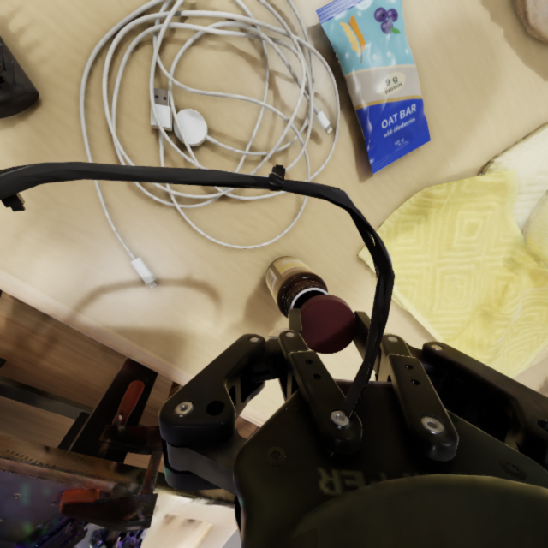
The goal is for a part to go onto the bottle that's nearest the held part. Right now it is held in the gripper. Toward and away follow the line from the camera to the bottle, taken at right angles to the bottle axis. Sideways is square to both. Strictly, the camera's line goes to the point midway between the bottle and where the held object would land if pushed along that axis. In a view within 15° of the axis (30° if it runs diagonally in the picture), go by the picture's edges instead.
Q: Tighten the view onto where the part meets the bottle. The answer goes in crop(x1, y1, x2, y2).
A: crop(290, 270, 390, 370)
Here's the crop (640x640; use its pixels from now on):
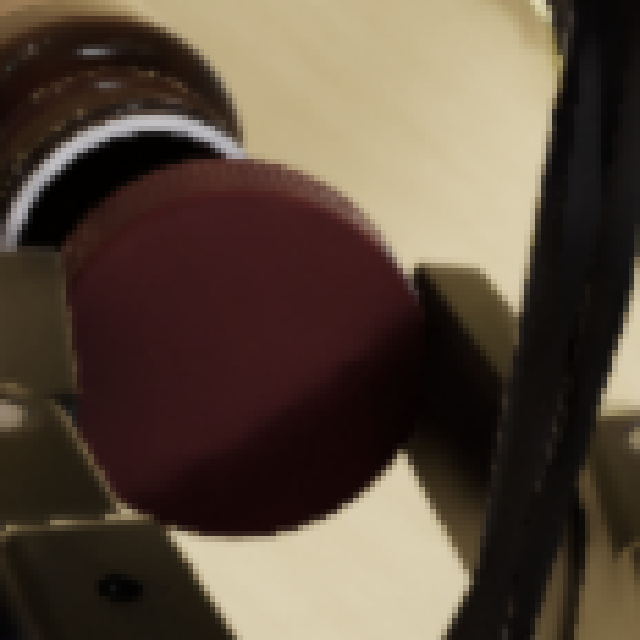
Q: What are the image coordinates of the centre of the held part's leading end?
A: (221,330)
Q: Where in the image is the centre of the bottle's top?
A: (139,250)
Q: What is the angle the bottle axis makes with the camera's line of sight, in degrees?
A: 33
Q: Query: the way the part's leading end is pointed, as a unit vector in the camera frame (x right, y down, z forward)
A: [0.05, -0.23, 0.97]
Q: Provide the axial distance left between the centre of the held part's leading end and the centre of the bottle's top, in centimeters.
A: 1.74
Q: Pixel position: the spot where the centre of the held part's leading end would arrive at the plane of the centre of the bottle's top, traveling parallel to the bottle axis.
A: (164,261)
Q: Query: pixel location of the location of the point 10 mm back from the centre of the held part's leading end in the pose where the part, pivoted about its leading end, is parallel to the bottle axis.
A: (259,376)
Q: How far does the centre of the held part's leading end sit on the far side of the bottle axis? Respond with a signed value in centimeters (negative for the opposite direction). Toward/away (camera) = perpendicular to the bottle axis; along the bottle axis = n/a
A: 0.35
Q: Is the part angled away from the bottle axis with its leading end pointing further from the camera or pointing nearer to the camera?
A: further
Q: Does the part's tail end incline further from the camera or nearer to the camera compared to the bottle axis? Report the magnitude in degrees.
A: 12° nearer
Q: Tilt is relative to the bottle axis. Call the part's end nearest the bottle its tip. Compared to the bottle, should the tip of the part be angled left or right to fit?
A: Left.
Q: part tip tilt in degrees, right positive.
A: 8
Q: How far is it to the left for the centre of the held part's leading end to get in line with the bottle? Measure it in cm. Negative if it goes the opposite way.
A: 0.16
